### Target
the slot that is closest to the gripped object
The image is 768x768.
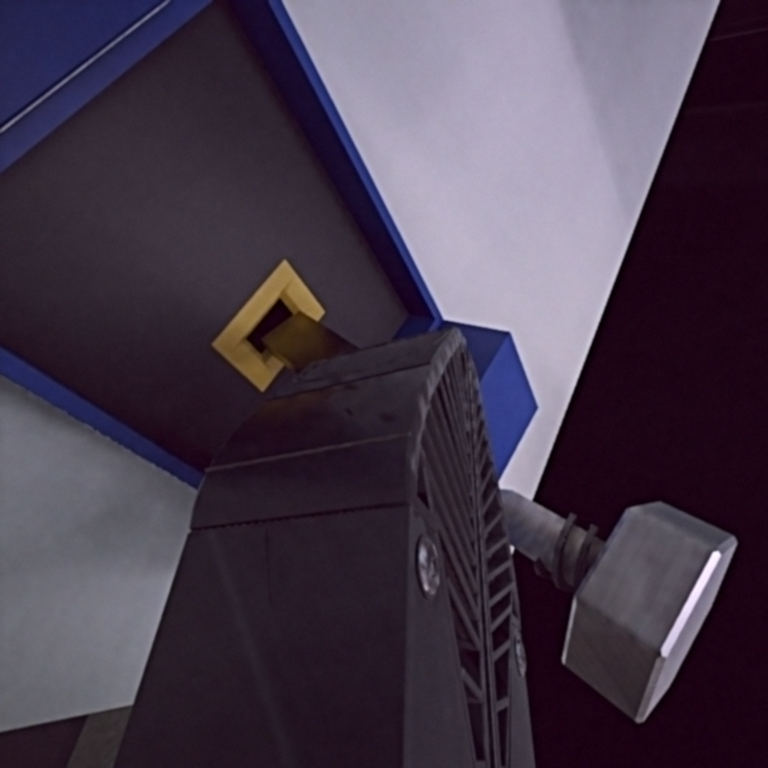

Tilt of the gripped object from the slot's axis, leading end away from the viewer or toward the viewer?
Away
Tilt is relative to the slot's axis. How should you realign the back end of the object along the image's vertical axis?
Tilt it up
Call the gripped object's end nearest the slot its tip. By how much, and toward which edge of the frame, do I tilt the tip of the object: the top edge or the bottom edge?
10.8° toward the bottom edge
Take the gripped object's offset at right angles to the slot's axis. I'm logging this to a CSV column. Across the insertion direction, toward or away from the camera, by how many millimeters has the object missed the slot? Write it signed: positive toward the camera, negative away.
-2
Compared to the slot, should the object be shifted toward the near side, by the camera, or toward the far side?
Toward the near side, 2 mm.
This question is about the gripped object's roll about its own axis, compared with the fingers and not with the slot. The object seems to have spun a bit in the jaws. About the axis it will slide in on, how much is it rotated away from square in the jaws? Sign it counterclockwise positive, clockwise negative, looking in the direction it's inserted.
-7.6°
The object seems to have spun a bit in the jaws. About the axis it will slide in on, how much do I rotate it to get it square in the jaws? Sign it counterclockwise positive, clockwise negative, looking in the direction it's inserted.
7.6°
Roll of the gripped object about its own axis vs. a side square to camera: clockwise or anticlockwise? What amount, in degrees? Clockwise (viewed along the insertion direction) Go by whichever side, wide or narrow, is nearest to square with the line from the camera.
21.4° clockwise
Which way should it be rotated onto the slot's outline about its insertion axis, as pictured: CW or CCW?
CCW
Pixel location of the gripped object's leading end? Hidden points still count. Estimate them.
[284, 331]
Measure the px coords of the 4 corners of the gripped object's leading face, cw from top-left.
[260, 339], [299, 310], [307, 324], [269, 353]
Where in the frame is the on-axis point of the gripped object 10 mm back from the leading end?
[306, 346]
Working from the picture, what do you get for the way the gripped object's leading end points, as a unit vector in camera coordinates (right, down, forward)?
[-0.62, -0.40, 0.68]
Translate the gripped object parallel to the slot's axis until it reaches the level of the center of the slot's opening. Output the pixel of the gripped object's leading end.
[280, 330]
